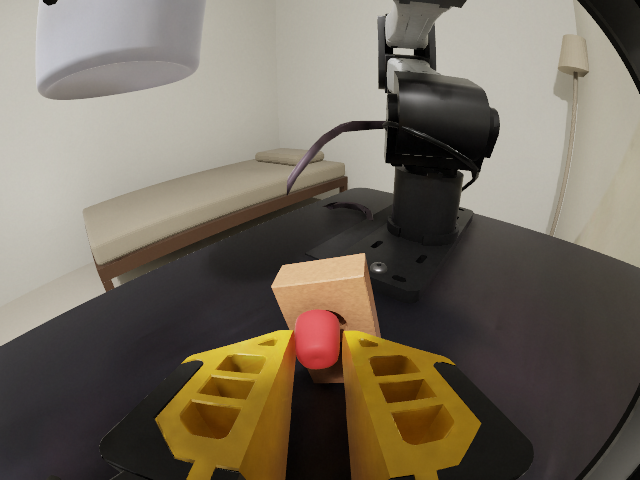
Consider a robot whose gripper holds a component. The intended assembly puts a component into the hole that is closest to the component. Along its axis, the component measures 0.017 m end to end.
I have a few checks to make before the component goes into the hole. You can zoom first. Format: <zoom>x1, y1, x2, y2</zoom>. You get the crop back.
<zoom>250, 240, 380, 370</zoom>
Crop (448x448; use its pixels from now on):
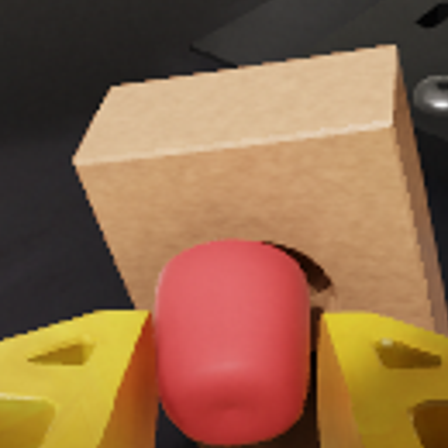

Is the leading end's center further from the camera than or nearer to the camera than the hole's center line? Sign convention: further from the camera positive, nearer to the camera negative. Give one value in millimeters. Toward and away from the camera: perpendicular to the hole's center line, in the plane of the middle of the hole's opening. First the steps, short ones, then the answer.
Leading end at [233, 289], hole at [255, 304]
Gap along the axis ≈ 2.1 mm
Pushed straight in, it lands at [236, 276]
Its miss has a component of 23.3 px nearer to the camera
Scale that way ≈ 6.43 px/mm
Offset = 23.3 / 6.43 = 3.6 mm
Final answer: -3.6

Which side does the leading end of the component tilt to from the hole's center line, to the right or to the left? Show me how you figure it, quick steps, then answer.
Leading end at [233, 289]
10 mm back along its center line: [232, 361]
If it were straight, that would be at [216, 356]
The difference has a component of 16.4 px to the right
At about 10.12 px/mm, that's 16.4 / 10.12 = 1.6 mm
Its rear end leans asin(1.6 / 10) = 9° that way, so its leading end points to the left
Final answer: left

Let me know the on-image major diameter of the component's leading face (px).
151

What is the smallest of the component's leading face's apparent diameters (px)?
101

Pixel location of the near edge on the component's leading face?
[245, 235]

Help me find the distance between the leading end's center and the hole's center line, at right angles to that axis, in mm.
4.6
